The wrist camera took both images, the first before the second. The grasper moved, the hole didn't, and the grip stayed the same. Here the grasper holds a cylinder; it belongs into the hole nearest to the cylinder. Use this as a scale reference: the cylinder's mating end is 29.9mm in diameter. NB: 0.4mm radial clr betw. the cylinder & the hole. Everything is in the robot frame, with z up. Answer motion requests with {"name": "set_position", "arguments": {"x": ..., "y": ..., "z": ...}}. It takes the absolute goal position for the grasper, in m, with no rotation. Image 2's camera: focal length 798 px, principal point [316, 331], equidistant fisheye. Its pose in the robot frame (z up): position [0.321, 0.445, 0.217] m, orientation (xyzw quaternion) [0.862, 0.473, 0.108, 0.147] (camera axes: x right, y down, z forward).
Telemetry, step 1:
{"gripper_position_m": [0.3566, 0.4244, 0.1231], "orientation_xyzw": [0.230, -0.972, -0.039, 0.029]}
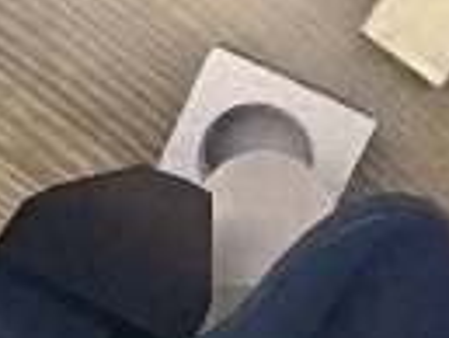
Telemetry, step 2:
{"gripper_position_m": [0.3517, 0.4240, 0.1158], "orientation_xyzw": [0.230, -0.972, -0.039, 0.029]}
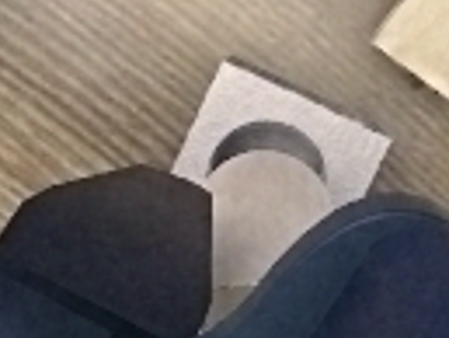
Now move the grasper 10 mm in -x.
{"name": "set_position", "arguments": {"x": 0.3417, "y": 0.4240, "z": 0.1158}}
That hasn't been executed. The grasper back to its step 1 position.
{"name": "set_position", "arguments": {"x": 0.3566, "y": 0.4244, "z": 0.1231}}
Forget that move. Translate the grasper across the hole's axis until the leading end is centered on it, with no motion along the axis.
{"name": "set_position", "arguments": {"x": 0.3496, "y": 0.4256, "z": 0.1158}}
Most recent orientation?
[0.230, -0.972, -0.039, 0.029]
